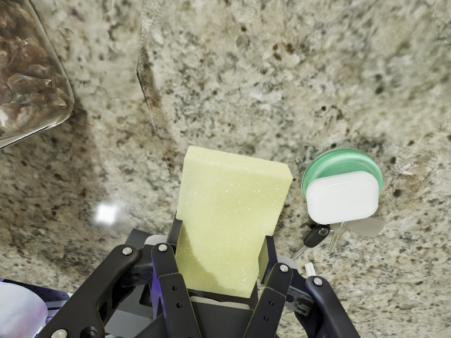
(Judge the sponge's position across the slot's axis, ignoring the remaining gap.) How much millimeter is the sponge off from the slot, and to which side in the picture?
14 mm to the right
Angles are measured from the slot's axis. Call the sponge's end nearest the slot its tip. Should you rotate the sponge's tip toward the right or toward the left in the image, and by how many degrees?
Toward the left, 9°
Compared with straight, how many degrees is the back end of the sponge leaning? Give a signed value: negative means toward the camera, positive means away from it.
-3°
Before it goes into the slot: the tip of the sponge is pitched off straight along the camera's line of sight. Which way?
Away from the lens
